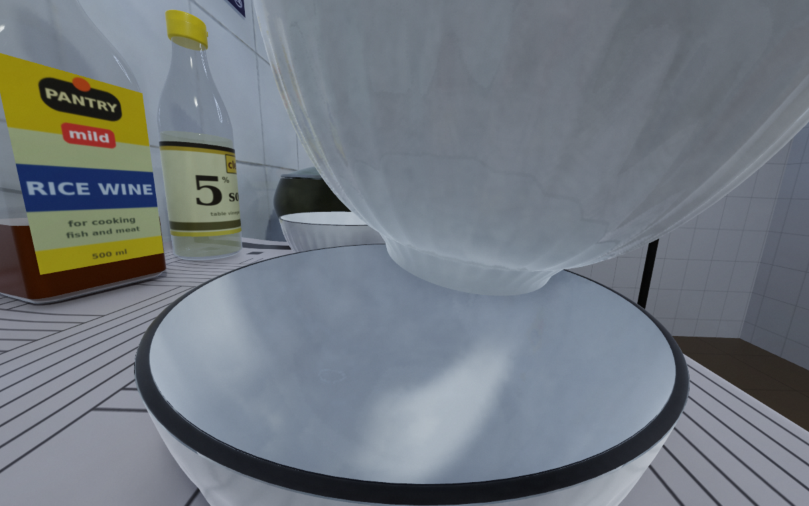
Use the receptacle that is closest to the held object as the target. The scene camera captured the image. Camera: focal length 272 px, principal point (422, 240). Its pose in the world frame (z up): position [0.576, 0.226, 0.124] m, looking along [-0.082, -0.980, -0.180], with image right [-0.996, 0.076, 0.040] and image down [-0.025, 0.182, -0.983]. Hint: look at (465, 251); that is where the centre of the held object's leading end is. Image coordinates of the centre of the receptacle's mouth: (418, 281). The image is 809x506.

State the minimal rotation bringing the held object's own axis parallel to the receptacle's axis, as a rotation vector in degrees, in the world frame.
[11, 4, 0]

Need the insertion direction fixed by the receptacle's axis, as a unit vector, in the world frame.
[0.00, 0.00, -1.00]

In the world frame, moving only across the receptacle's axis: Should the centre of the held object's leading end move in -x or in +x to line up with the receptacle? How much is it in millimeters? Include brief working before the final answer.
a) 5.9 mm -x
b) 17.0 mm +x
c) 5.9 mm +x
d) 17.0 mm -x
Move right ≈ -14.5 mm, along [-0.99, 0.17, 0.00]
Move away from the camera ≈ -15.7 mm, along [-0.17, -0.99, 0.00]
x: -14.5 × -0.99 + -15.7 × -0.17 = 17.0 mm
Answer: b

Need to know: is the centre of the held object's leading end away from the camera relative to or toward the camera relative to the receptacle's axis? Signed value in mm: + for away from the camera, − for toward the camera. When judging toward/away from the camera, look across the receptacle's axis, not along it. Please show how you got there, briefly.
Leading end at (465, 251), receptacle at (418, 281)
Gap along the axis ≈ 6.6 mm
Pushed straight in, it lands at (464, 269)
Its miss has a component of 14.7 px away from the camera
Scale that way ≈ 0.94 px/mm
Offset = 14.7 / 0.94 = 15.6 mm
Answer: 15.6

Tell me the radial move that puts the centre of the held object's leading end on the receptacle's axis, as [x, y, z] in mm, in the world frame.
[17.0, 13.0, 0.0]

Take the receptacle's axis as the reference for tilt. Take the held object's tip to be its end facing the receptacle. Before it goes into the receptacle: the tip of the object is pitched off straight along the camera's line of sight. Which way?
Away from the lens

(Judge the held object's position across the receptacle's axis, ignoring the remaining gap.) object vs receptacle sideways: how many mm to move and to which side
14.5 mm, left

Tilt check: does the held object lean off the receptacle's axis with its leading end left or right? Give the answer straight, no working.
left

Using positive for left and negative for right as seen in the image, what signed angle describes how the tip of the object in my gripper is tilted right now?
6°

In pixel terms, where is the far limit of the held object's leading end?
(463, 227)

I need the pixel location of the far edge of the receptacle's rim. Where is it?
(430, 244)

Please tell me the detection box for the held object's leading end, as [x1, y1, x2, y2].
[385, 224, 550, 296]

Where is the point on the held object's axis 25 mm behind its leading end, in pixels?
(480, 178)

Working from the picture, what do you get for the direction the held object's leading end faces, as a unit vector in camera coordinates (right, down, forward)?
[-0.12, 0.92, 0.36]

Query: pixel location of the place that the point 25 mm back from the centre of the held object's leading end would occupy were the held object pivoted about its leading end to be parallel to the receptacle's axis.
(470, 176)

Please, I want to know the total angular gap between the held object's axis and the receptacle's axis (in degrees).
12 degrees
